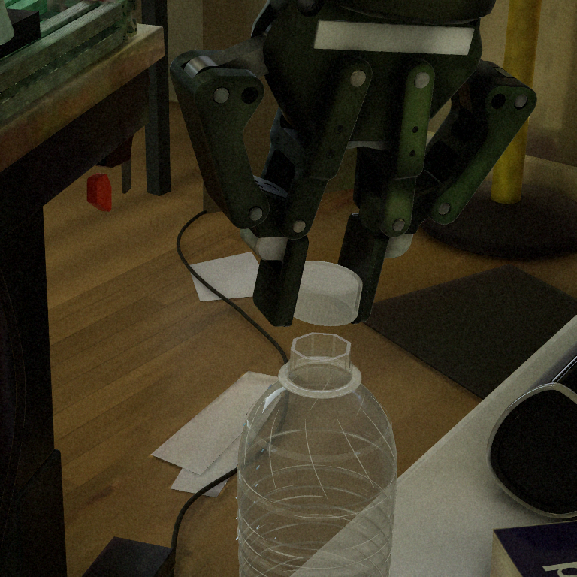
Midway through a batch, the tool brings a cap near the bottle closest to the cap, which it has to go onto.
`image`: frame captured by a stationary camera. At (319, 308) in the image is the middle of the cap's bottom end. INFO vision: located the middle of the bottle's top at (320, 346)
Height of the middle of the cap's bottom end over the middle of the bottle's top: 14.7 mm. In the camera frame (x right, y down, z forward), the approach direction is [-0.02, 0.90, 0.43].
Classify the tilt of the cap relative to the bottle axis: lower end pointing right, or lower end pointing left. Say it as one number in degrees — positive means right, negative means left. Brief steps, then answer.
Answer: Lower end at (319, 308)
10 mm back along its center line: (323, 284)
If it were straight, that would be at (320, 284)
The difference has a component of 3.7 px right
At about 2.68 px/mm, that's 3.7 / 2.68 = 1.4 mm
Its back end leans asin(1.4 / 10) = 8° that way, so its lower end points left
Answer: -8

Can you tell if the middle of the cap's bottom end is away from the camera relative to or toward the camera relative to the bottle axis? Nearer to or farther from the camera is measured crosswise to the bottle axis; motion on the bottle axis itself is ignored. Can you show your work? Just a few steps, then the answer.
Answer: Lower end at (319, 308), bottle at (320, 346)
Gap along the axis ≈ 14.7 mm
Pushed straight on, it lands at (318, 343)
Its miss has a component of 3.2 px away from the camera
Scale that way ≈ 1.22 px/mm
Offset = 3.2 / 1.22 = 2.6 mm
Answer: away
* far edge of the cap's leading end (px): (319, 291)
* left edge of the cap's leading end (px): (281, 302)
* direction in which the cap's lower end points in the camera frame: [-0.15, 0.89, 0.42]
